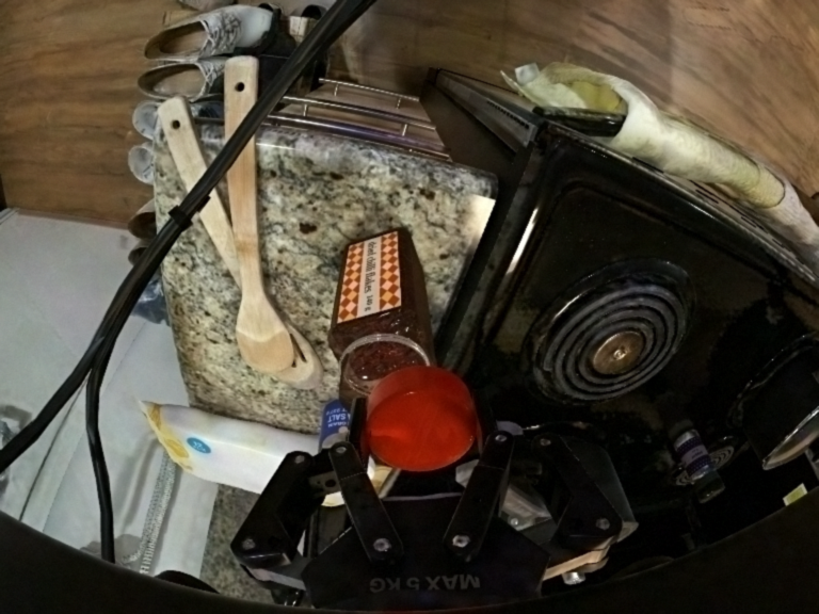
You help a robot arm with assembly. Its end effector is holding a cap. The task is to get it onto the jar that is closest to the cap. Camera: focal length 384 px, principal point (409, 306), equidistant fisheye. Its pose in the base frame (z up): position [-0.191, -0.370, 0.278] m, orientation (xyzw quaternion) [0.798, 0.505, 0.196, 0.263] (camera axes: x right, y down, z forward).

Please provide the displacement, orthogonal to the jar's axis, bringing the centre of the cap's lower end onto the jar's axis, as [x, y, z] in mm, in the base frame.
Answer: [-7.8, -17.6, 0.0]
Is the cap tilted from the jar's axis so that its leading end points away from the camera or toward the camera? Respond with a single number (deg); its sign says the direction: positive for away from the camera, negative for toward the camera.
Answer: 16
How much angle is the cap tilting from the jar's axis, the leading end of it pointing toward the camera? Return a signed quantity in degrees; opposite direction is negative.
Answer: -16
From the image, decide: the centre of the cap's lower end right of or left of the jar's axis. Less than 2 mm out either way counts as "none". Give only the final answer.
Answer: Right
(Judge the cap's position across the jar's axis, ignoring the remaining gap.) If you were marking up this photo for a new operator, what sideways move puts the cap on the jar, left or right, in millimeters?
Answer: Left, 19.2 mm
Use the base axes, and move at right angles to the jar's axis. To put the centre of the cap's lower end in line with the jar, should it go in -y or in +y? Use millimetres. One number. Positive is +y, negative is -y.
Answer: -17.6
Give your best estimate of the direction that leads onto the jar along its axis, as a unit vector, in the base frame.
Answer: [0.00, 0.00, -1.00]
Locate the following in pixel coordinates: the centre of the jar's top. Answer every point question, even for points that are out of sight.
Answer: (384, 398)
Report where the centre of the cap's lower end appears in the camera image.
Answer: (419, 408)
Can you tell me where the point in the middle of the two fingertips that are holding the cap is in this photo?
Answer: (420, 404)
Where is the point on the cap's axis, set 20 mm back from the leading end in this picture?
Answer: (421, 432)
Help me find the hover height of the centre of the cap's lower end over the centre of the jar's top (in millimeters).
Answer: 8.2 mm
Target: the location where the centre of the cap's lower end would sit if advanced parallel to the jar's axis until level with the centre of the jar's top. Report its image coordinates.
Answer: (418, 397)
